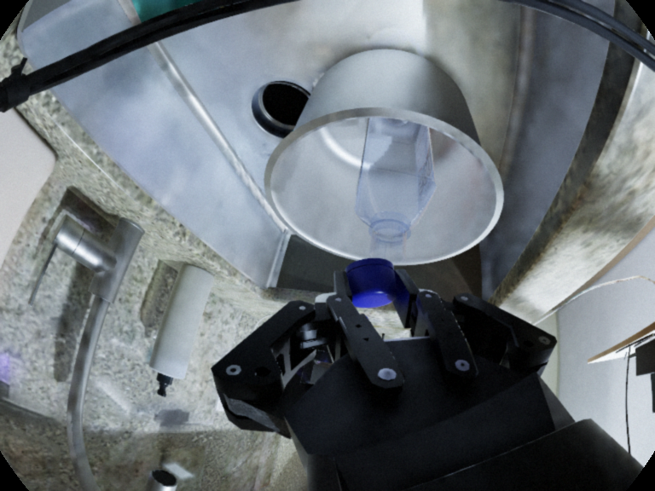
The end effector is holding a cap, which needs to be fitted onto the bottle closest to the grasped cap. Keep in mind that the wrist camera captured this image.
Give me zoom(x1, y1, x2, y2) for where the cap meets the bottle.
zoom(310, 180, 430, 300)
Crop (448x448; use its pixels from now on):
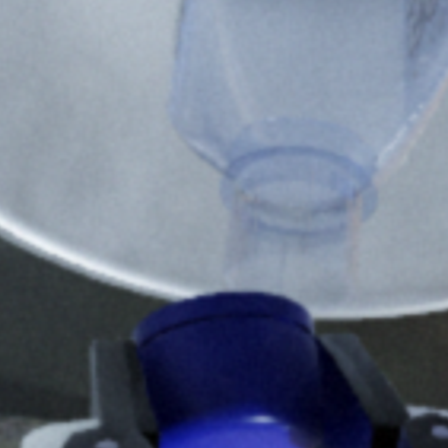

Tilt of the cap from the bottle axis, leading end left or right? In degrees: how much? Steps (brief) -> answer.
Leading end at (222, 334)
20 mm back along its center line: (233, 443)
If it were straight, that would be at (206, 444)
The difference has a component of 26.5 px right
At about 6.04 px/mm, that's 26.5 / 6.04 = 4.4 mm
Its rear end leans asin(4.4 / 20) = 13° that way, so its leading end points left
Answer: Left, 13°

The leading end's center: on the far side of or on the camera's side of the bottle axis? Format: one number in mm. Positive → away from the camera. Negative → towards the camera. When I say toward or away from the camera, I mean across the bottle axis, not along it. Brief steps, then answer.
Leading end at (222, 334), bottle at (290, 286)
Gap along the axis ≈ 16.1 mm
Pushed straight on, it lands at (233, 253)
Its miss has a component of 26.7 px towards the camera
Scale that way ≈ 2.52 px/mm
Offset = 26.7 / 2.52 = 10.6 mm
Answer: -10.6

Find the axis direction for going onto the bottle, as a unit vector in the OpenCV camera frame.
[0.19, -0.87, 0.46]

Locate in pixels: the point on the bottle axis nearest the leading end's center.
(282, 364)
